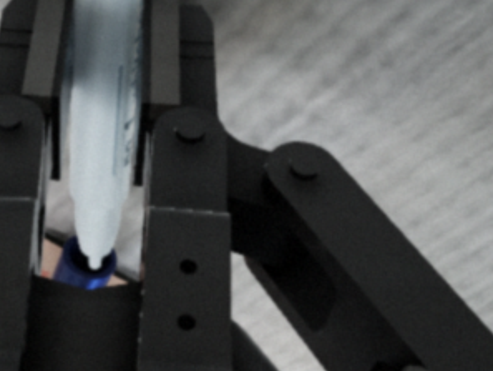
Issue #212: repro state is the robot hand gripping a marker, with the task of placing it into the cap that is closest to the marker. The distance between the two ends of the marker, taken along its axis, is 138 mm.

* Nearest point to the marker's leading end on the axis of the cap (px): (98, 238)
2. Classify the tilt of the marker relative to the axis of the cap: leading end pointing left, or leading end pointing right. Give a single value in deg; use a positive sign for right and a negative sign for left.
+14
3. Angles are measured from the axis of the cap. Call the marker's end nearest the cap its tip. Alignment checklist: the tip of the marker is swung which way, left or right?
right
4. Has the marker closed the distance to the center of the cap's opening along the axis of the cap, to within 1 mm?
No
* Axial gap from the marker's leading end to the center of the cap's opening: 7 mm
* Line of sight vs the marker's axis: 41°
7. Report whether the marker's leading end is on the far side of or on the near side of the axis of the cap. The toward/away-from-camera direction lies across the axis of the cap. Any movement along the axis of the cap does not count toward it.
Near side
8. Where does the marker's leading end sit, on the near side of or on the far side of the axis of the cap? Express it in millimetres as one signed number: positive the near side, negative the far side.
+8
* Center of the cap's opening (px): (90, 255)
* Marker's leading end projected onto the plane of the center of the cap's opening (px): (87, 281)
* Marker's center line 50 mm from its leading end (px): (103, 111)
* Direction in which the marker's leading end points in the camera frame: [-0.04, 0.71, 0.71]
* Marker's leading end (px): (95, 264)
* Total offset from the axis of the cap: 8 mm
